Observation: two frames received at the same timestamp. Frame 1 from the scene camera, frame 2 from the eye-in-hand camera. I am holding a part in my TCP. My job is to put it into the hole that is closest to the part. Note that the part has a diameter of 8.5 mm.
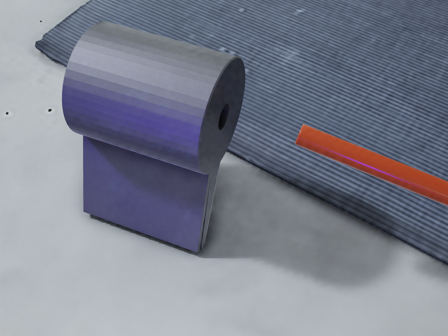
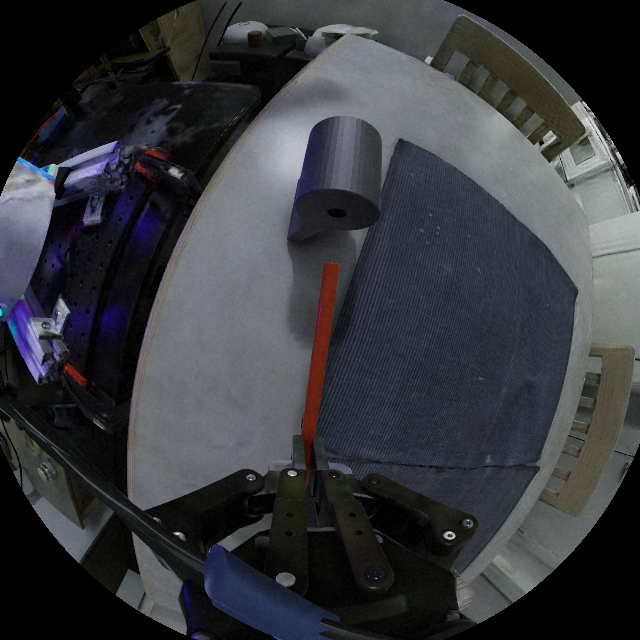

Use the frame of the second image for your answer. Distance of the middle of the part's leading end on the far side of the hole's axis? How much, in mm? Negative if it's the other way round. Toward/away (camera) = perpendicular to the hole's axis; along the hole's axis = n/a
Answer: -2.5

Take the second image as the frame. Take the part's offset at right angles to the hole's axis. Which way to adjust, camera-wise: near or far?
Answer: Far.

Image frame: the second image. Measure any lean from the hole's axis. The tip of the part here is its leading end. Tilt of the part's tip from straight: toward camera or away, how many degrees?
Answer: Toward, 8.7°

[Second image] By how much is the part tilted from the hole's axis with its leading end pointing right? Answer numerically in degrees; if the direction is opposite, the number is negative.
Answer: 0.6

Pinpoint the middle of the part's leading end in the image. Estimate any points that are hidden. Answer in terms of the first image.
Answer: [298, 134]

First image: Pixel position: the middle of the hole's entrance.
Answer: [223, 116]

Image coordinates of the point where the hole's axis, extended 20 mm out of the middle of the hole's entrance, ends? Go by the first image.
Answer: [270, 130]

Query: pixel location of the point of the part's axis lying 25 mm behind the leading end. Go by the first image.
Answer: [360, 158]

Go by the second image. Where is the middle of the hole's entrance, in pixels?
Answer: [337, 213]

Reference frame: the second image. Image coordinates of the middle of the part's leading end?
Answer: [331, 263]

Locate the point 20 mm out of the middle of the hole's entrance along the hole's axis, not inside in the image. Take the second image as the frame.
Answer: [333, 244]

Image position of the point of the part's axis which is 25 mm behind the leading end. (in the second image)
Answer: [325, 310]

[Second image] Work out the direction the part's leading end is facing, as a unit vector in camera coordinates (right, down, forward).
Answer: [0.13, -0.98, -0.12]

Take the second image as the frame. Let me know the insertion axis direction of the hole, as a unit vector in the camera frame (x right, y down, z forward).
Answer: [0.12, -0.99, 0.03]

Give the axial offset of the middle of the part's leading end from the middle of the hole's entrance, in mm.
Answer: 31.4

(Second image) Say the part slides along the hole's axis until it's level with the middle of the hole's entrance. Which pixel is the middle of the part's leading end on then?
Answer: [338, 211]

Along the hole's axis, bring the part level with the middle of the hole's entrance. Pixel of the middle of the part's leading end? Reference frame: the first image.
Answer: [223, 112]

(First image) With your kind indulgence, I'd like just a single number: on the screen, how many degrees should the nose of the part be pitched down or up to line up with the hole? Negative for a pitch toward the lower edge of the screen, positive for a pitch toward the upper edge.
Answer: -5.5°
